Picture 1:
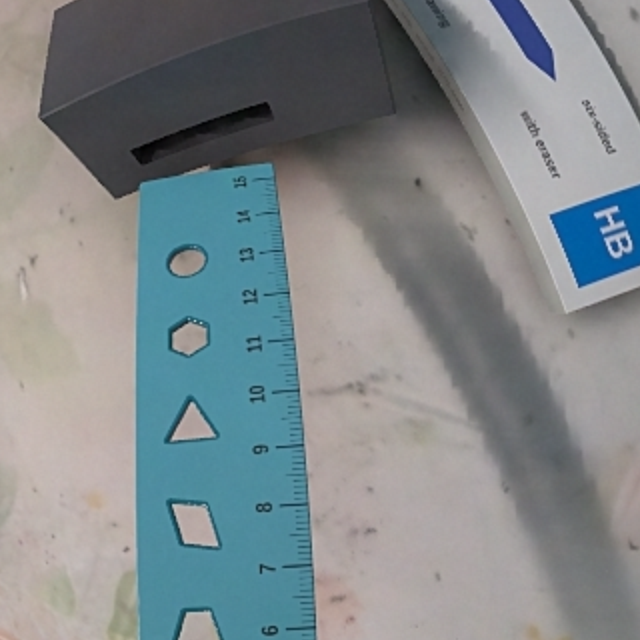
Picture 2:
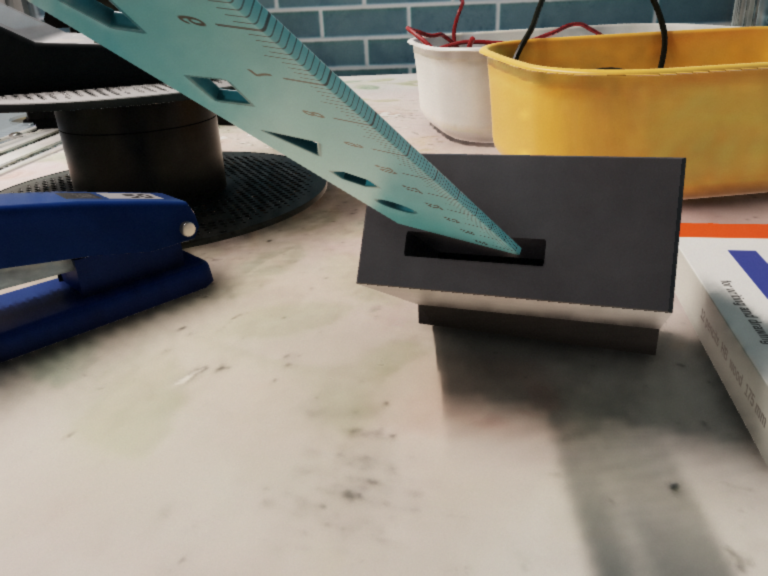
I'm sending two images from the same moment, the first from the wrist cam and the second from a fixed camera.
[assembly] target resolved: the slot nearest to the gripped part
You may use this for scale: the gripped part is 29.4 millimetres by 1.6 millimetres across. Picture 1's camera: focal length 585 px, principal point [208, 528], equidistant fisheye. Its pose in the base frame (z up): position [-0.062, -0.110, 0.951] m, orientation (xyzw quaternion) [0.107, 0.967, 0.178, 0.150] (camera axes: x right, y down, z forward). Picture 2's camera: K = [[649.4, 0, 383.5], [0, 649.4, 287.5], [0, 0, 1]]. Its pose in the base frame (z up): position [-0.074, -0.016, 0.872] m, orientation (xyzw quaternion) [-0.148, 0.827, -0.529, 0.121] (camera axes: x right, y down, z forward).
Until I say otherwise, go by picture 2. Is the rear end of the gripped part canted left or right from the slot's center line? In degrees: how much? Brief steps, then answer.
Leading end at [457, 235]
50 mm back along its center line: [358, 165]
If it were straight, that would be at [376, 168]
The difference has a component of 18.9 px left
At about 6.33 px/mm, that's 18.9 / 6.33 = 3.0 mm
Its rear end leans asin(3.0 / 50) = 3° that way, so its leading end points right
Answer: 3° left
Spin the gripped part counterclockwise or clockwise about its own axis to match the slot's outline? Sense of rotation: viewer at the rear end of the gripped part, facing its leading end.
Counterclockwise
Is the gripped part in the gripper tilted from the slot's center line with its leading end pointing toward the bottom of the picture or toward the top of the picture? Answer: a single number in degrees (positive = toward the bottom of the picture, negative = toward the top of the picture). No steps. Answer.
1
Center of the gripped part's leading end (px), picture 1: [205, 173]
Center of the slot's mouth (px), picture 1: [201, 133]
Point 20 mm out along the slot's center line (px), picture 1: [209, 191]
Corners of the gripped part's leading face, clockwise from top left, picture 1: [139, 182], [273, 162], [273, 166], [141, 186]
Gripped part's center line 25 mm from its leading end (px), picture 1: [210, 261]
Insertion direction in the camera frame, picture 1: [-0.10, -0.98, 0.19]
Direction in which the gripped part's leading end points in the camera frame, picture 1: [-0.03, -0.98, 0.17]
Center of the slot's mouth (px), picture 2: [472, 247]
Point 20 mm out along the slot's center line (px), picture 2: [452, 230]
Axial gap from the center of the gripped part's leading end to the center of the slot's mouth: 14.2 mm
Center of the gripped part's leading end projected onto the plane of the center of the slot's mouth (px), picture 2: [471, 247]
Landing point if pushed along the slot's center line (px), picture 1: [200, 133]
